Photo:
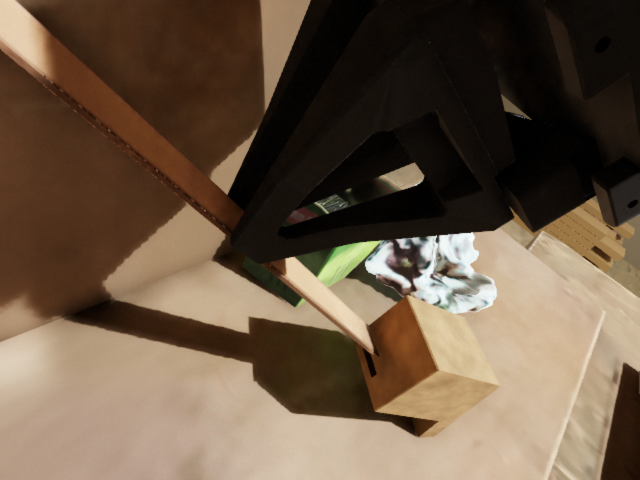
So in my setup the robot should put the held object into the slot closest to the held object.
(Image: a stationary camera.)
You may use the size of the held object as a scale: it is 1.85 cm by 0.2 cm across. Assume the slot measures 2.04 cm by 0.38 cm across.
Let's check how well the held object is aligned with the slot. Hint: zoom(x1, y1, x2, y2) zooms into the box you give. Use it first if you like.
zoom(270, 290, 440, 460)
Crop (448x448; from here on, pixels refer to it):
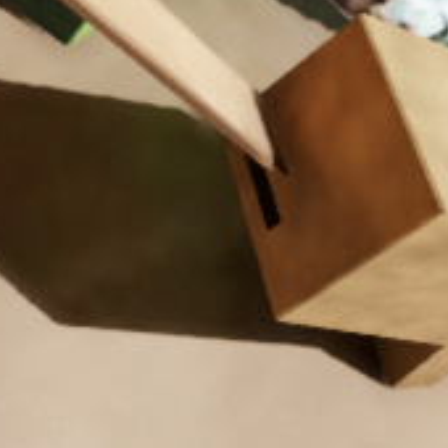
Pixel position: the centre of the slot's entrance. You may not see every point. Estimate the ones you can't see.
(259,177)
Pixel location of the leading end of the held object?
(270,135)
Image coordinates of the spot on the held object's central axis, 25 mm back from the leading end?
(209,82)
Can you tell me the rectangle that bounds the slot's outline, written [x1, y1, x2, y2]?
[239, 127, 281, 231]
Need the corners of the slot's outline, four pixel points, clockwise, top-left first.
(239,137), (252,127), (281,221), (267,231)
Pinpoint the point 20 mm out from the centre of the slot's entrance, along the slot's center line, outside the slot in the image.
(183,158)
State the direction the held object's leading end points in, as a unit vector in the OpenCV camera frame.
[0.51, 0.54, 0.67]
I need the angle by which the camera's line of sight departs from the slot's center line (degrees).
45
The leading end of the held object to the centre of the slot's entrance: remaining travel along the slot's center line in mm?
3 mm
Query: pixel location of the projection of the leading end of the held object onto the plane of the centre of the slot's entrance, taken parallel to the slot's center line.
(282,139)
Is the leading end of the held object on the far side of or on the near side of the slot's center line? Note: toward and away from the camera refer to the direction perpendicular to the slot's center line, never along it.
Near side
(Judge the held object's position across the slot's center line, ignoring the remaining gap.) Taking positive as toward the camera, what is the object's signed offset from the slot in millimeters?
+4 mm
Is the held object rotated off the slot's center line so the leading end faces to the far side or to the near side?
Far side
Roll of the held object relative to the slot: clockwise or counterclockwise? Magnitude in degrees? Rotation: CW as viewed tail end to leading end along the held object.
1 deg counterclockwise
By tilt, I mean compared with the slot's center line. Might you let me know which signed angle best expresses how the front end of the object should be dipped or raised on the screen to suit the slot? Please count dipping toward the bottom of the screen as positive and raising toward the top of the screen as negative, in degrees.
-13°
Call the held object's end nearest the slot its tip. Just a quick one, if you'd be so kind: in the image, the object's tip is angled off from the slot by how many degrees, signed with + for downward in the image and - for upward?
+13°
